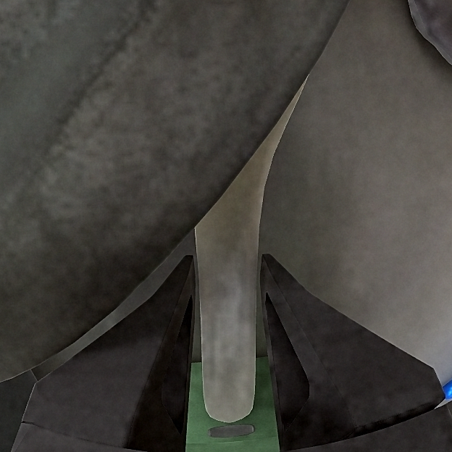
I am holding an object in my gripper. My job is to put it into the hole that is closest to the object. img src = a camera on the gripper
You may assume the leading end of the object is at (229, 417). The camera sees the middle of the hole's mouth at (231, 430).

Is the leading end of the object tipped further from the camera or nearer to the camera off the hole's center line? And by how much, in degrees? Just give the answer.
further, 1 deg

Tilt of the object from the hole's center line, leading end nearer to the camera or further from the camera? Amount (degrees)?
further, 1 deg

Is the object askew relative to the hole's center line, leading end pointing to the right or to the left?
left
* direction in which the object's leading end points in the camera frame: [0.02, 0.98, 0.19]
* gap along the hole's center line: 18.3 mm
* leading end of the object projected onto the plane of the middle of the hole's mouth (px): (231, 431)
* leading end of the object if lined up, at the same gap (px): (229, 416)
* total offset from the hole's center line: 0.3 mm
